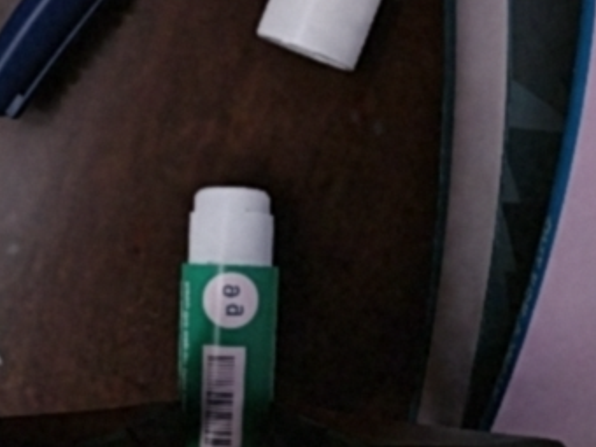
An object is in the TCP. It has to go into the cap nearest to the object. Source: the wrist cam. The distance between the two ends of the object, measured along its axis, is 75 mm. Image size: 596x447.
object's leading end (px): [232, 192]
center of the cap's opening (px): [304, 52]
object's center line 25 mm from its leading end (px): [228, 317]
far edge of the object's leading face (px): [235, 197]
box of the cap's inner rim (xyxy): [263, 36, 346, 68]
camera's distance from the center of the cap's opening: 10.8 cm
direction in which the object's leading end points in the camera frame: [0.04, -1.00, -0.03]
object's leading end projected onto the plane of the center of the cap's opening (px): [288, 46]

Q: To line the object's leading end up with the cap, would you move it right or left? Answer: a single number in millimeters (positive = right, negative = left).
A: 3

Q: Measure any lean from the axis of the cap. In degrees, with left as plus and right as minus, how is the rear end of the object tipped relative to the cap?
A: -19°

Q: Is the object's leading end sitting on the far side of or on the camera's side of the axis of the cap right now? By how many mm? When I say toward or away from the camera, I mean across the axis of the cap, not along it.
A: Unclear from this view: probably between 13 mm to the camera's side and 11 mm to the far side. A closer look or another angle would help.

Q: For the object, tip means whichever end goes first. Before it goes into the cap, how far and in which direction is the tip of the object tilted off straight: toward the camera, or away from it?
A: 21° away from the camera
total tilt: 28 degrees
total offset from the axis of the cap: 3 mm
